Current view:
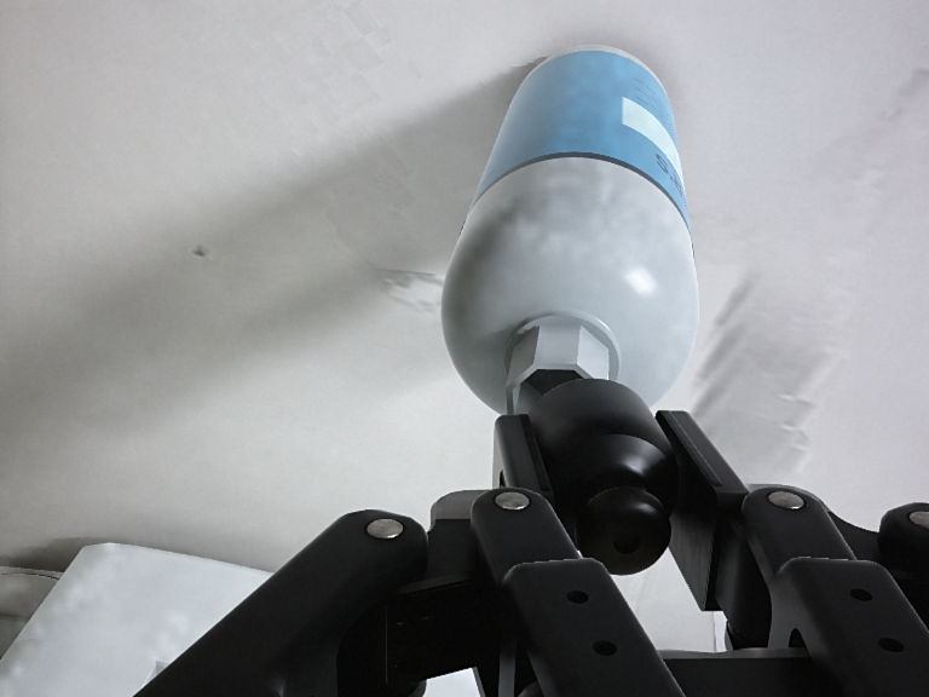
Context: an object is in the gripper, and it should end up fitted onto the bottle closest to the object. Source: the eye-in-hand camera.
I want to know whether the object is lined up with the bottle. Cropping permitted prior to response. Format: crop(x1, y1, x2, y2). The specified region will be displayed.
crop(380, 287, 790, 697)
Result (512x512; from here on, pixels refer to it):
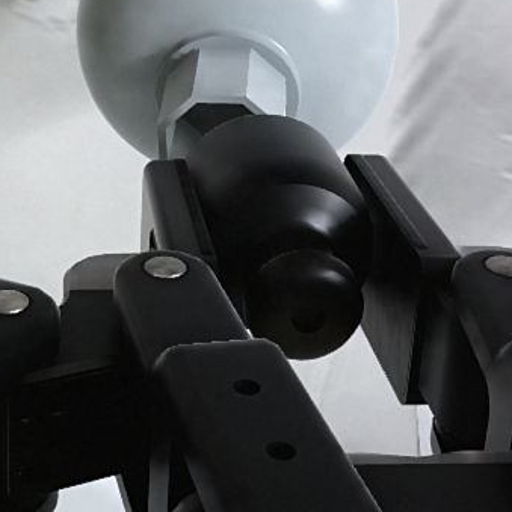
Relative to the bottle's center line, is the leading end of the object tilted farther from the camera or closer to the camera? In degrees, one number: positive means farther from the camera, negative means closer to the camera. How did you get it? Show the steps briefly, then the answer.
Leading end at [257, 189]
30 mm back along its center line: [297, 291]
If it were straight, that would be at [249, 322]
The difference has a component of 30.8 px closer to the camera
At about 5.45 px/mm, that's 30.8 / 5.45 = 5.7 mm
Its rear end leans asin(5.7 / 30) = 11° that way, so its leading end points farther from the camera
So: 11
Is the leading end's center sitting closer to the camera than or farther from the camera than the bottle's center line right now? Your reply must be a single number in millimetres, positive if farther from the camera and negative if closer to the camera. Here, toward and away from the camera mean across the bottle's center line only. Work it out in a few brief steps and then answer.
Leading end at [257, 189], bottle at [220, 148]
Gap along the axis ≈ 8.9 mm
Pushed straight on, it lands at [259, 157]
Its miss has a component of 4.9 px farther from the camera
Scale that way ≈ 4.86 px/mm
Offset = 4.9 / 4.86 = 1.0 mm
So: 1.0
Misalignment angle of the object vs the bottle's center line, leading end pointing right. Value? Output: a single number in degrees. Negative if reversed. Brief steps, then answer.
Leading end at [257, 189]
30 mm back along its center line: [297, 291]
If it were straight, that would be at [249, 322]
The difference has a component of 44.7 px right
At about 7.44 px/mm, that's 44.7 / 7.44 = 6.0 mm
Its rear end leans asin(6.0 / 30) = 12° that way, so its leading end points left
So: -12
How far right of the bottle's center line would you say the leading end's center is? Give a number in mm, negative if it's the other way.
6.6
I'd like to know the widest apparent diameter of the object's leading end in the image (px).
173
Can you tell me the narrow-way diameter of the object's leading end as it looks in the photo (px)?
151
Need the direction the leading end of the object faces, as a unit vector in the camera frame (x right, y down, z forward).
[-0.05, -0.36, 0.93]
